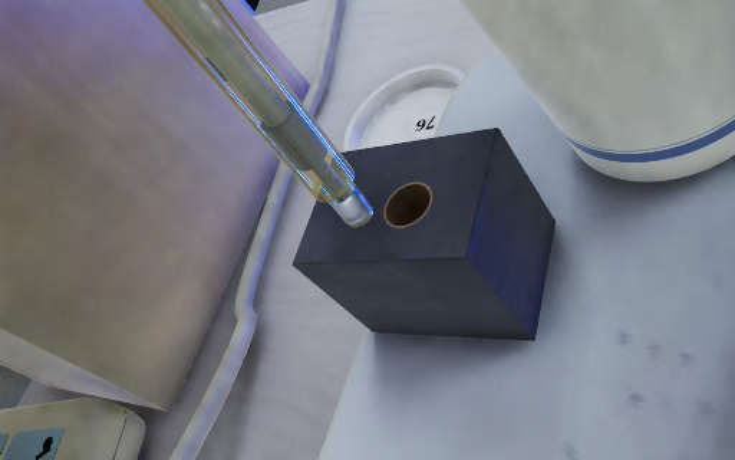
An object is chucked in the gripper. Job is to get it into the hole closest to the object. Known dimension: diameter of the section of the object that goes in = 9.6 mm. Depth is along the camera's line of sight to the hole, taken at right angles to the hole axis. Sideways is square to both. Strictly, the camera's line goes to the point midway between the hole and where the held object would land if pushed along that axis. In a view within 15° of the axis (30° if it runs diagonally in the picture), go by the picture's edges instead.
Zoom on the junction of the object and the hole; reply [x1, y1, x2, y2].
[300, 90, 540, 330]
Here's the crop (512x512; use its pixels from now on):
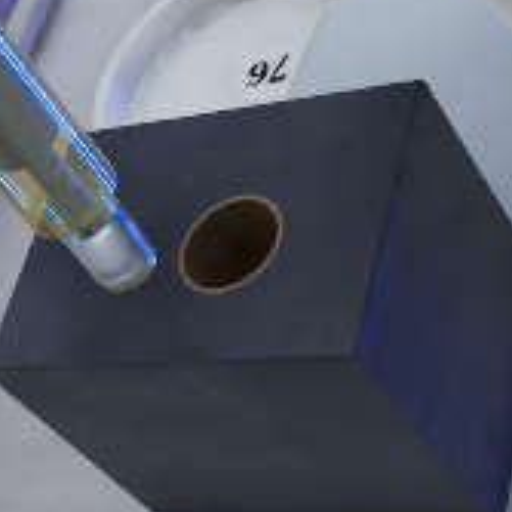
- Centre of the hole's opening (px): [229, 243]
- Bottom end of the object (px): [128, 267]
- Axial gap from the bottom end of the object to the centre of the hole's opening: 8 mm
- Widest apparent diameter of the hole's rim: 108 px
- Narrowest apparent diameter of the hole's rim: 73 px
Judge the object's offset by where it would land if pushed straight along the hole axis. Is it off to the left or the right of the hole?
left
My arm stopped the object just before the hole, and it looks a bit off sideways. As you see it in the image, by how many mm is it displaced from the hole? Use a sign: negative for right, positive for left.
+9 mm
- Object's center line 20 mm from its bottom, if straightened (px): [9, 143]
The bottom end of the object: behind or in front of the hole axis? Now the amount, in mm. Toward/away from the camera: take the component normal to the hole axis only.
In front, 2 mm
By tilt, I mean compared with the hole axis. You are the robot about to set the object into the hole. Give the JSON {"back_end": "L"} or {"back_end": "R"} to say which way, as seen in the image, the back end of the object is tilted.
{"back_end": "R"}
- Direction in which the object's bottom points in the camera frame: [0.48, 0.57, 0.67]
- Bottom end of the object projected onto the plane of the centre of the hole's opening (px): [172, 312]
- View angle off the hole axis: 48 degrees
